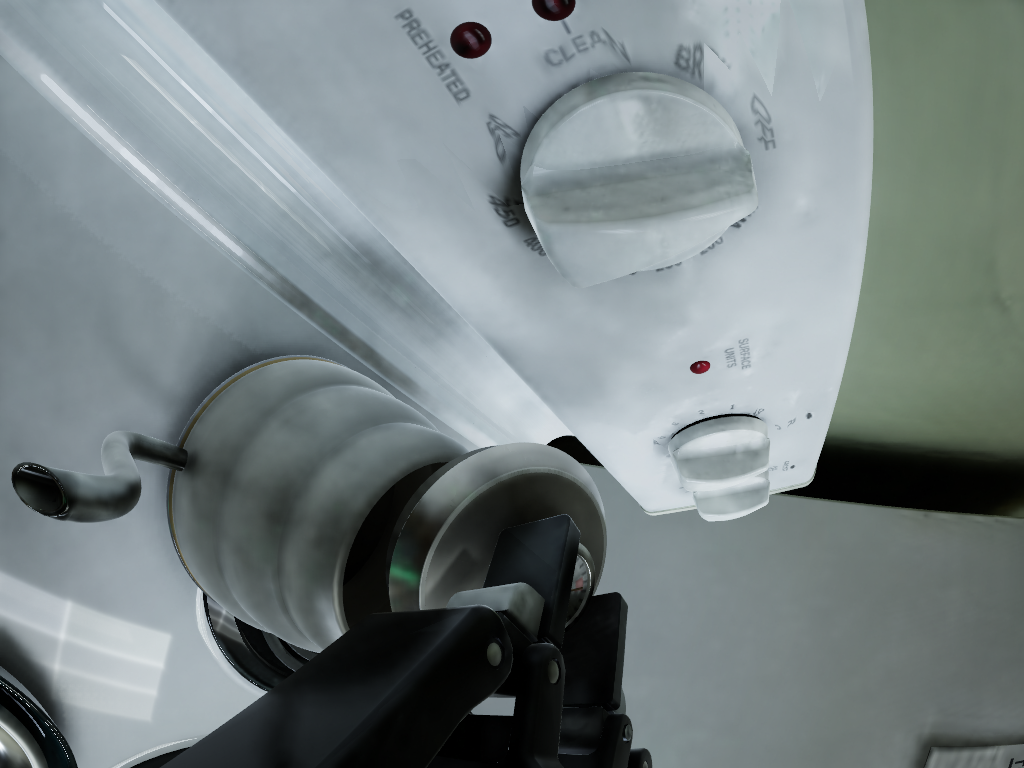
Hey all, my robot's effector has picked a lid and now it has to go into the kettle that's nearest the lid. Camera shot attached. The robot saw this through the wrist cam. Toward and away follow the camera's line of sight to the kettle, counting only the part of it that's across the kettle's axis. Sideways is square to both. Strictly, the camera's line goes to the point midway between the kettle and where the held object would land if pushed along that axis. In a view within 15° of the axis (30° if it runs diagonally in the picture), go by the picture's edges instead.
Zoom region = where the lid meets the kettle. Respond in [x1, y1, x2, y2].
[220, 270, 710, 760]
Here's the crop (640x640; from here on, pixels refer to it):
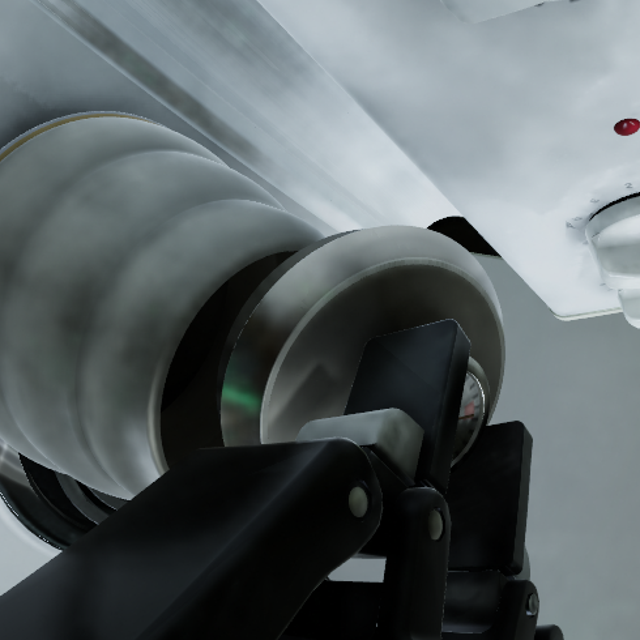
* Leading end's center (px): (359, 374)
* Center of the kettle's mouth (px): (275, 387)
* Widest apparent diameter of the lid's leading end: 291 px
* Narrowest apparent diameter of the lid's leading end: 233 px
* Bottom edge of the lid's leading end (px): (292, 497)
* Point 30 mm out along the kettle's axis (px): (362, 424)
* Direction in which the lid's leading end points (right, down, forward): [-0.55, -0.05, 0.84]
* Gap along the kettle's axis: 22.7 mm
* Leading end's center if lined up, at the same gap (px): (339, 414)
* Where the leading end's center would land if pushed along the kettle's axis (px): (295, 350)
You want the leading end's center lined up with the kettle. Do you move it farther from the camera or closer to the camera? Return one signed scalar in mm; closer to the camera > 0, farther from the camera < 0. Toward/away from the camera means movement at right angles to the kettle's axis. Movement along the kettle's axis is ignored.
+1.8
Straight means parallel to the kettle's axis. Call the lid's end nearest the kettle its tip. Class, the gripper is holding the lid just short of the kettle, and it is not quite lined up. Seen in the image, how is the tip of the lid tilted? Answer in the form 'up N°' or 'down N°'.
up 10°
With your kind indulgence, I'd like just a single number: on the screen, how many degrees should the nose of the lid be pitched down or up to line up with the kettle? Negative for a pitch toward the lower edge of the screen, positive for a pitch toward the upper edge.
-10°
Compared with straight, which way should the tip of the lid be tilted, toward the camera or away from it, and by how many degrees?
Toward the camera, 20°
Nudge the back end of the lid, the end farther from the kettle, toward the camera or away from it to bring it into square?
Away from it
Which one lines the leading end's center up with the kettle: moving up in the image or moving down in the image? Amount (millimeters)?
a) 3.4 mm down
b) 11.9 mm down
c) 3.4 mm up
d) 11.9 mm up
b
